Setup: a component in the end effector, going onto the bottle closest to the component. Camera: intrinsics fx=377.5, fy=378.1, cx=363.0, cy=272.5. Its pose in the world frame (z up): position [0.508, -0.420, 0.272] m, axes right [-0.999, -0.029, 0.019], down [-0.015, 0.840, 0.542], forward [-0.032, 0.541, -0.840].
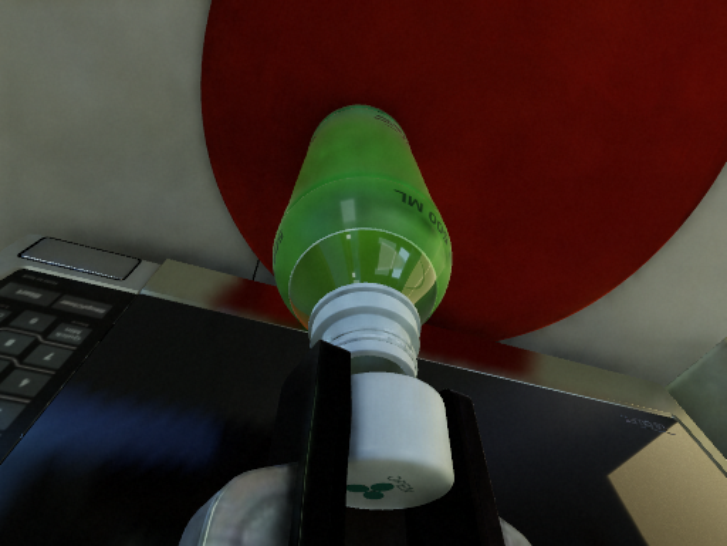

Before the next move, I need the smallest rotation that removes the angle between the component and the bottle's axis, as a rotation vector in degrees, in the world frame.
[10, -2, 0]

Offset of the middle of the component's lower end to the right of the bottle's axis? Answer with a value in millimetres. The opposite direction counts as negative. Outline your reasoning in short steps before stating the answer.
Leading end at (378, 405), bottle at (366, 386)
Gap along the axis ≈ 5.9 mm
Pushed straight on, it lands at (376, 385)
Its miss has a component of 10.6 px to the right
Scale that way ≈ 4.08 px/mm
Offset = 10.6 / 4.08 = 2.6 mm
Answer: 2.6

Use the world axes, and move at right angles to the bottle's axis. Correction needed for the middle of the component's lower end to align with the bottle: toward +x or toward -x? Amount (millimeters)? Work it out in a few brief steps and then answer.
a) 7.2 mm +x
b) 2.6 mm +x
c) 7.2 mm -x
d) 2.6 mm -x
Move to the right ≈ -2.6 mm, along [-1.00, -0.07, 0.00]
Move away from the viewer ≈ 0.2 mm, along [-0.07, 1.00, 0.00]
x: -2.6 × -1.0 + 0.2 × -0.07 = 2.6 mm
Answer: b

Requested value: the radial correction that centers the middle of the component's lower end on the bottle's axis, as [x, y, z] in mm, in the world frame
[2.6, 0.4, 0.0]

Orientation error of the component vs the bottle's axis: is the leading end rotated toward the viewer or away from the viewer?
Toward

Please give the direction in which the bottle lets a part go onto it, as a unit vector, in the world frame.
[0.00, 0.00, -1.00]

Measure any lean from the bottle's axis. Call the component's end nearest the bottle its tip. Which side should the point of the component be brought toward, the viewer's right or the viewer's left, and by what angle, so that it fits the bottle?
The viewer's left, 3°

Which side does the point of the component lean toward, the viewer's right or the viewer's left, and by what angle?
The viewer's right, 3°
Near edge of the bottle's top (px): (364, 349)
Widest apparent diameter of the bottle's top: 102 px
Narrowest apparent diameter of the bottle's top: 69 px
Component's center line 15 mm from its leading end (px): (378, 475)
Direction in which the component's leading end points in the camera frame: [0.02, -0.67, 0.74]
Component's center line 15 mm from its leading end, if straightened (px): (381, 469)
